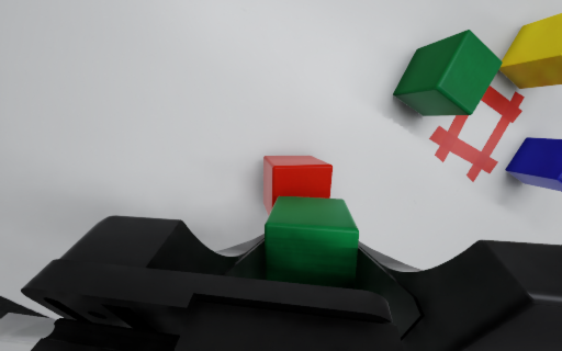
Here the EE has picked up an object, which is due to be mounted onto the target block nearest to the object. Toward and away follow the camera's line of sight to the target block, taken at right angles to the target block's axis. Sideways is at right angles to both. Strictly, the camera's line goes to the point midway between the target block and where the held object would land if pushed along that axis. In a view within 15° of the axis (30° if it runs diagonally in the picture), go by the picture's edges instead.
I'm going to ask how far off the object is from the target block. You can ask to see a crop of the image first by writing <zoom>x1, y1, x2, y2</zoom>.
<zoom>250, 140, 440, 330</zoom>
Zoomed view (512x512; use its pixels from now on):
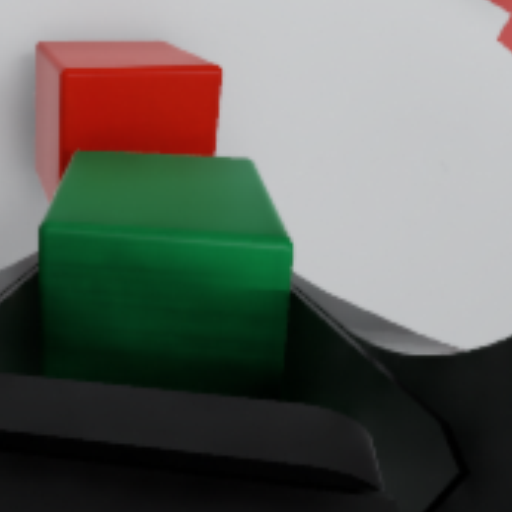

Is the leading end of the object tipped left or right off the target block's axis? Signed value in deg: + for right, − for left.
15

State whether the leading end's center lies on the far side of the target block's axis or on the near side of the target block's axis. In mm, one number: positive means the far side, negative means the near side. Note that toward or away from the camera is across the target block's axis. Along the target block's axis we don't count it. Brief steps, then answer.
Leading end at [159, 233], target block at [141, 150]
Gap along the axis ≈ 11.5 mm
Pushed straight on, it lands at [145, 215]
Its miss has a component of 53.3 px to the far side
Scale that way ≈ 2.91 px/mm
Offset = 53.3 / 2.91 = 18.3 mm
Answer: 18.3

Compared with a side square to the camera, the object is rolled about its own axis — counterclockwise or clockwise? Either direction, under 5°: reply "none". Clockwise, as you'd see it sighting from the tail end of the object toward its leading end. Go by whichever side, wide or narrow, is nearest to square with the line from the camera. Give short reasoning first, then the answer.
Across its leading end, its midline runs from [73, 227] to [247, 239]
Square to the camera, that would run from [74, 230] to [247, 236]
So it's rolled about 2° clockwise
Answer: none

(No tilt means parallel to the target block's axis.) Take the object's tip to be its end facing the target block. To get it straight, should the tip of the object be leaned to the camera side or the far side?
Lean it 15° to the camera side.

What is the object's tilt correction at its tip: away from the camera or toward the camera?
The tip needs 15° toward the camera.
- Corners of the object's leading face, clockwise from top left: [74, 147], [253, 156], [241, 317], [73, 303]
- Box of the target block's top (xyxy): [59, 67, 225, 232]
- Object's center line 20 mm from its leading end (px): [158, 269]
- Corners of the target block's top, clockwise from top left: [61, 71], [225, 67], [211, 219], [59, 232]
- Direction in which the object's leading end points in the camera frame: [0.13, -0.21, 0.97]
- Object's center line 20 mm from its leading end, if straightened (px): [186, 272]
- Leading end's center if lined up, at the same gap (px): [155, 164]
